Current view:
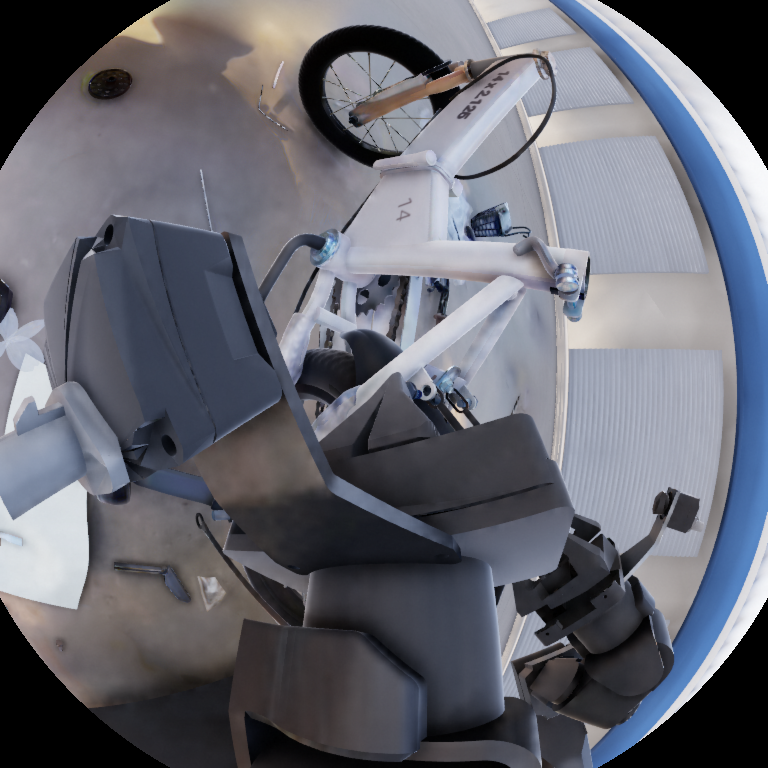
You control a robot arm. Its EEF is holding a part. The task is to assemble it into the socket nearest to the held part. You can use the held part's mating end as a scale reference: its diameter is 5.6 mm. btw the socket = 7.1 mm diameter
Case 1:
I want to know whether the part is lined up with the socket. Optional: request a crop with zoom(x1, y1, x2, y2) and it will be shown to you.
zoom(360, 330, 460, 430)
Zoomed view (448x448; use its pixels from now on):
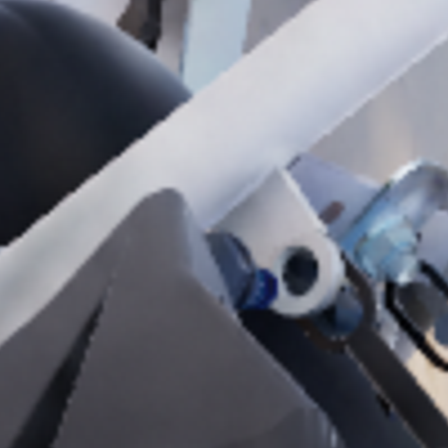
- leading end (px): [259, 288]
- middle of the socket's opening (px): [295, 271]
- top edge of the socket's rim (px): [302, 246]
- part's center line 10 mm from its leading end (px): [232, 282]
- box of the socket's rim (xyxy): [272, 245, 318, 297]
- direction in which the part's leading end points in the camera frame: [0.45, 0.12, 0.89]
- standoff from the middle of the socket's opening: 2.9 mm
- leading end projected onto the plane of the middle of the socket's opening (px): [270, 291]
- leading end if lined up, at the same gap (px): [284, 268]
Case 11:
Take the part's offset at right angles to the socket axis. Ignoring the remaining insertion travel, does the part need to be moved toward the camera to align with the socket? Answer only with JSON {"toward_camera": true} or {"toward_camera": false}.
{"toward_camera": true}
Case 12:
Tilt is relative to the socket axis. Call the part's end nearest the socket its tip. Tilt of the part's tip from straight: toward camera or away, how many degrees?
Away, 11°
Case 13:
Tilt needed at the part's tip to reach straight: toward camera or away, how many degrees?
Toward, 11°
